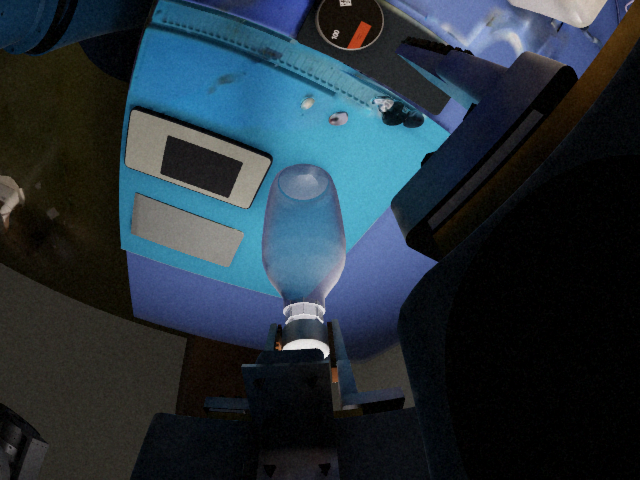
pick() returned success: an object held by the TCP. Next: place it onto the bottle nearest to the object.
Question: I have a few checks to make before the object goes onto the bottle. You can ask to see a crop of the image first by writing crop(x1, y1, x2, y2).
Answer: crop(250, 290, 350, 390)
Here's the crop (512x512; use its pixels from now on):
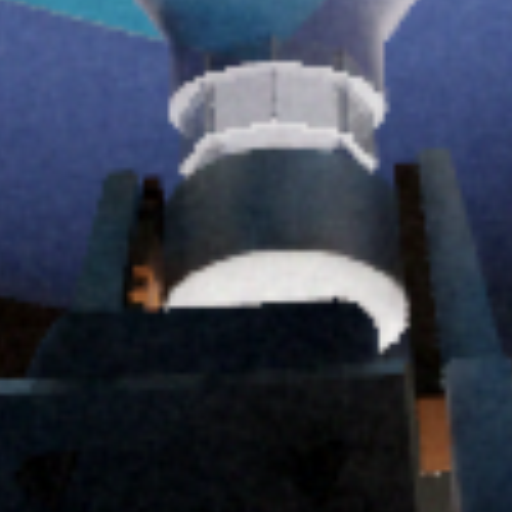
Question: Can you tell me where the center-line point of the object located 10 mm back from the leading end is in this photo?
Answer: (284, 280)
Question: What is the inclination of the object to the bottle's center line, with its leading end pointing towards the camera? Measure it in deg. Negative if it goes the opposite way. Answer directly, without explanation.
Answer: -12
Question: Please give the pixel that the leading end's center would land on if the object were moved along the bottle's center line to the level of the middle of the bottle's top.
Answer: (282, 180)
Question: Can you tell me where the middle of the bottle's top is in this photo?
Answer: (278, 168)
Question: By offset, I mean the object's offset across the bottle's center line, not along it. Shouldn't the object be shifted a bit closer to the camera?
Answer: Yes
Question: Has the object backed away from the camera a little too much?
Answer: Yes
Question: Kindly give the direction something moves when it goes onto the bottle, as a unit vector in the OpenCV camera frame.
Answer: [-0.05, -0.72, 0.69]
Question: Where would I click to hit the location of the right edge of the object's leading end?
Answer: (402, 212)
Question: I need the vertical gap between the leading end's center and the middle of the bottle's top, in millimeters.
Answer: 5 mm
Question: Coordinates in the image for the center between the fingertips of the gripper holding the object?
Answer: (282, 211)
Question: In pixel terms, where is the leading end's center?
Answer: (283, 215)
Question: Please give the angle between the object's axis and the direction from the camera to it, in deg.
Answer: 53°
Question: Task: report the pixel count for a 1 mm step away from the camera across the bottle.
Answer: 3.5
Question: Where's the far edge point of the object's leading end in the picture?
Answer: (284, 281)
